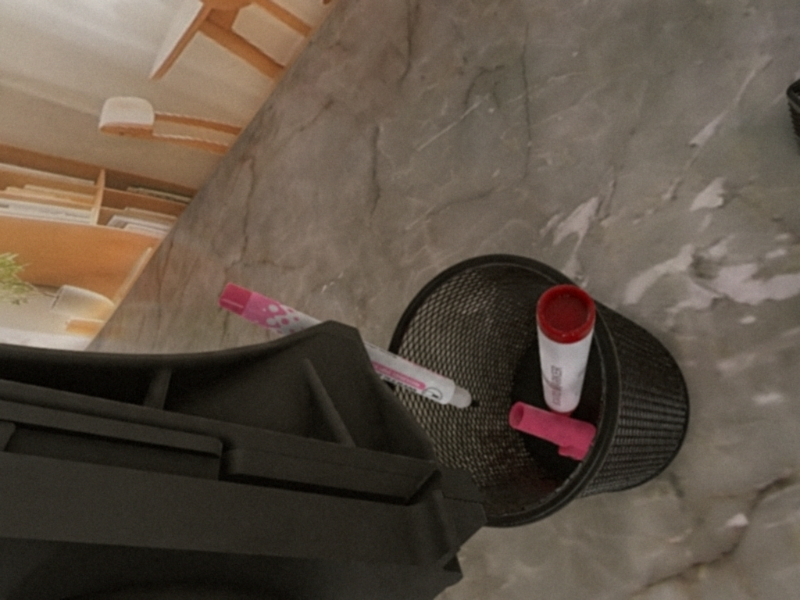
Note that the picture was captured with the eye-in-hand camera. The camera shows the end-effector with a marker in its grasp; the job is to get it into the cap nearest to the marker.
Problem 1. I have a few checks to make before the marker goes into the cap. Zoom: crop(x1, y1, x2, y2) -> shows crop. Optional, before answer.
crop(410, 320, 560, 470)
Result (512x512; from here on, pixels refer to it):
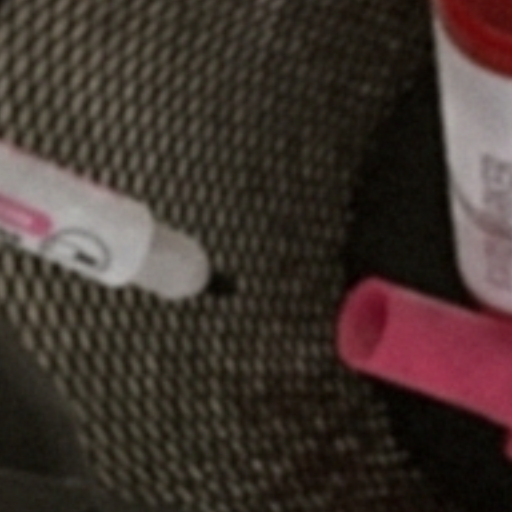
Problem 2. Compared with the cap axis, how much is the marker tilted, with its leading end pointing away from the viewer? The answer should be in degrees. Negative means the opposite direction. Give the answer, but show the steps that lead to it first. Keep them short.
If it were straight, the marker would be seen about 62° from end-on
It's seen about 60° from end-on
Its back end leans 62 - 60 = 2° toward the viewer, so its leading end points away from the viewer
Answer: 2
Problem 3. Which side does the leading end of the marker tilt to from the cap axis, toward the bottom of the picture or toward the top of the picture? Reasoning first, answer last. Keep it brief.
Leading end at (236, 293)
30 mm back along its center line: (19, 197)
If it were straight, that would be at (10, 214)
The difference has a component of 18.7 px toward the top of the picture
At about 8.96 px/mm, that's 18.7 / 8.96 = 2.1 mm
Its back end leans asin(2.1 / 30) = 4° that way, so its leading end points toward the bottom of the picture
Answer: Down
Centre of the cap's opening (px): (363, 322)
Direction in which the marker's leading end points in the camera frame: [0.86, 0.42, 0.28]
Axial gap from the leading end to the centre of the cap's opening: 17.4 mm
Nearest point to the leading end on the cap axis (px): (240, 279)
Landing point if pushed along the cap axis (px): (359, 336)
